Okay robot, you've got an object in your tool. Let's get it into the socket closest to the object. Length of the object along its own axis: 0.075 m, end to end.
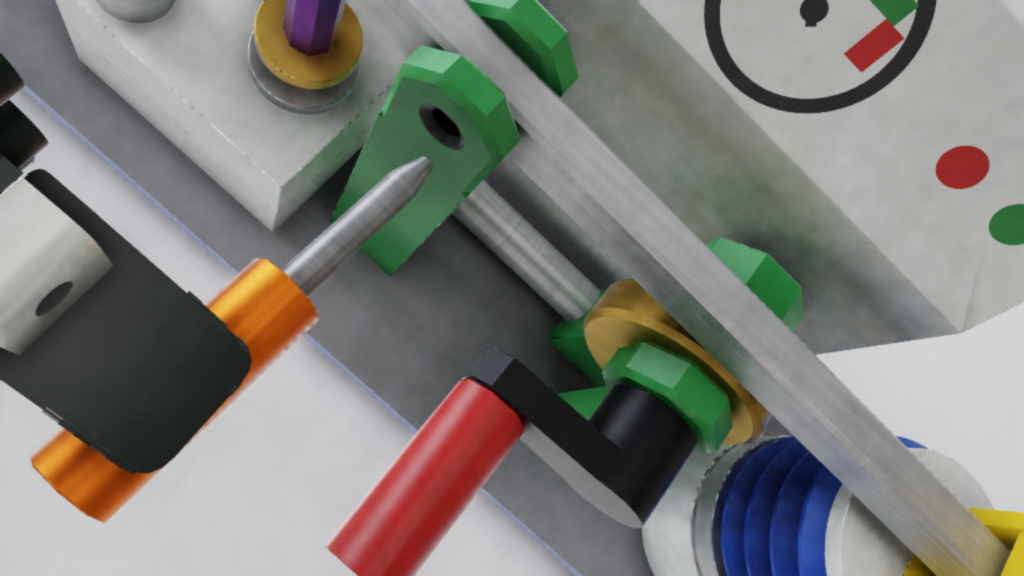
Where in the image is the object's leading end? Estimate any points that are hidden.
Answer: (426, 162)
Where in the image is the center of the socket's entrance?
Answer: (441, 127)
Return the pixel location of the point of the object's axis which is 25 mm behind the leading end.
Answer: (324, 255)
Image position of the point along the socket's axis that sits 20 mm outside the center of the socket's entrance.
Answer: (367, 201)
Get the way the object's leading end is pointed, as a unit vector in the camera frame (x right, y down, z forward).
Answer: [0.63, -0.67, 0.39]
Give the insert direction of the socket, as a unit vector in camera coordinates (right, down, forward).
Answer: [0.61, -0.71, 0.36]
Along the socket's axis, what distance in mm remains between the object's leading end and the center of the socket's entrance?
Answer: 7 mm
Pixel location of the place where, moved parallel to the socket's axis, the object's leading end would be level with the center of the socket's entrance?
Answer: (453, 136)
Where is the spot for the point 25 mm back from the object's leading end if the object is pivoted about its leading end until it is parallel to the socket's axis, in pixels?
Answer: (329, 260)
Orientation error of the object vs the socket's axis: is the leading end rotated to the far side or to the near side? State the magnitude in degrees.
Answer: 1 deg to the far side
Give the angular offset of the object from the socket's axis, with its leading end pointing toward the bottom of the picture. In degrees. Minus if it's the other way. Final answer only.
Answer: +3
